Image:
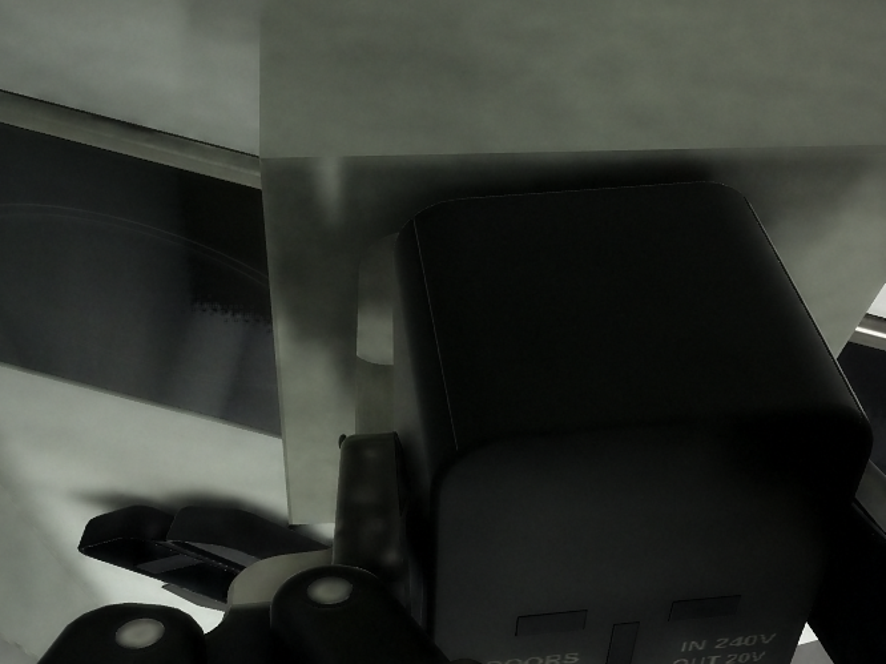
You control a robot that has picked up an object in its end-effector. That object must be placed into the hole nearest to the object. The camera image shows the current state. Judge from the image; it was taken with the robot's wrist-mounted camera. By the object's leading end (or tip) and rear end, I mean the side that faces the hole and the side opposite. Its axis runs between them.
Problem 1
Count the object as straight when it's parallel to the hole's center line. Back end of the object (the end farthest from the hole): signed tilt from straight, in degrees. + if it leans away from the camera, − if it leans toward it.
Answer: -14°
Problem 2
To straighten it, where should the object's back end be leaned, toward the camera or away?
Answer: It should be leaned away from the camera.
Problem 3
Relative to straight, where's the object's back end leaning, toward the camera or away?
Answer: It's leaning toward the camera.
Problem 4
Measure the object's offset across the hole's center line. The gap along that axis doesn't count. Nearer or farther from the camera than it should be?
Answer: nearer
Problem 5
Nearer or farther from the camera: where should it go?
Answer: farther
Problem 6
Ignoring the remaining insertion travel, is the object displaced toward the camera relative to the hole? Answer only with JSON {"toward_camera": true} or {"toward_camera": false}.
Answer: {"toward_camera": true}
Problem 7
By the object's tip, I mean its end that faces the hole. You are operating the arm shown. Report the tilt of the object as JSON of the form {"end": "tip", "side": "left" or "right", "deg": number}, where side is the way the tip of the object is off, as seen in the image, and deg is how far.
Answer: {"end": "tip", "side": "left", "deg": 5}
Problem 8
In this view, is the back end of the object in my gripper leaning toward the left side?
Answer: No
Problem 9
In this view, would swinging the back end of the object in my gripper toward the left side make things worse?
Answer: No
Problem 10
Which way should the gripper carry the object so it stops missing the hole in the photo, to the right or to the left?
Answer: It should carry it to the left.
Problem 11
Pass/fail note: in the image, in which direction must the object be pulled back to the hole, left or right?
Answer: Left
